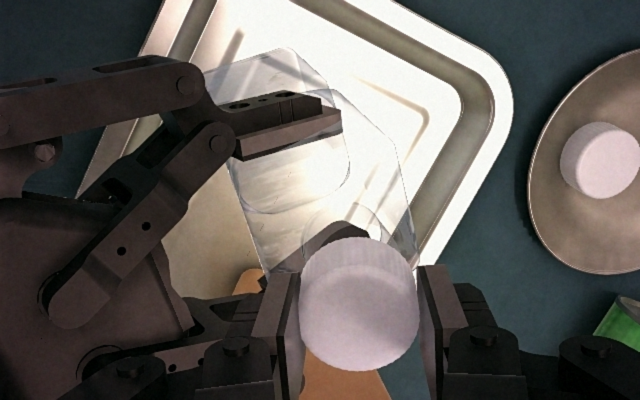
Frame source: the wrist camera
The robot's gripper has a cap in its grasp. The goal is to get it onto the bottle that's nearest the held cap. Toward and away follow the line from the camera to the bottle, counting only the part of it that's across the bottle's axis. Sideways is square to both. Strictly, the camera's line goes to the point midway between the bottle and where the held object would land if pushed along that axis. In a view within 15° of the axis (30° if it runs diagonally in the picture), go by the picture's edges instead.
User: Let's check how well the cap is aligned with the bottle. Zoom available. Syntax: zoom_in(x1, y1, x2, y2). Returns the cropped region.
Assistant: zoom_in(200, 100, 500, 400)
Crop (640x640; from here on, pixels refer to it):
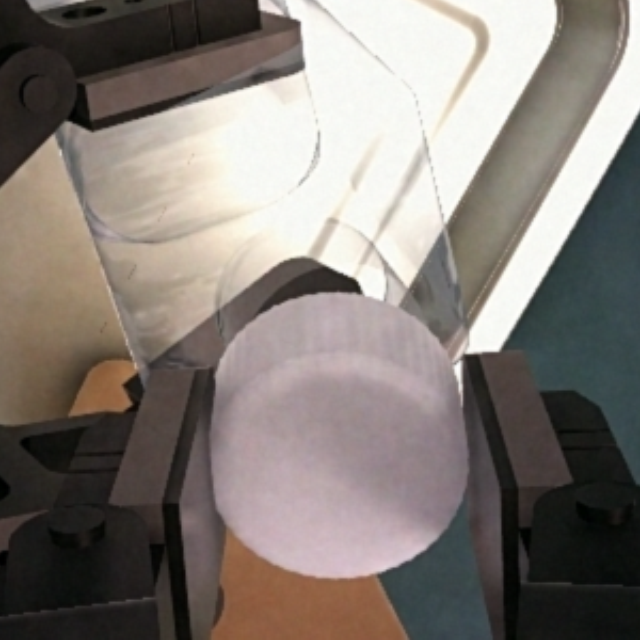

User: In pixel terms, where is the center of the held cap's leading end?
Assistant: [335, 402]

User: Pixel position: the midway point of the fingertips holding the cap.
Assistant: [341, 462]

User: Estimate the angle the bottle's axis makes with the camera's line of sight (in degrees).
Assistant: 30°

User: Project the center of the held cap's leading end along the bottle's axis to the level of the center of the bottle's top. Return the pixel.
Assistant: [278, 304]

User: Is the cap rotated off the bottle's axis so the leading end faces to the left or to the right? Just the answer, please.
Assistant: right

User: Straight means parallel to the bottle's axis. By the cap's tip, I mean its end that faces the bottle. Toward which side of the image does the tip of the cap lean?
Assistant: Right
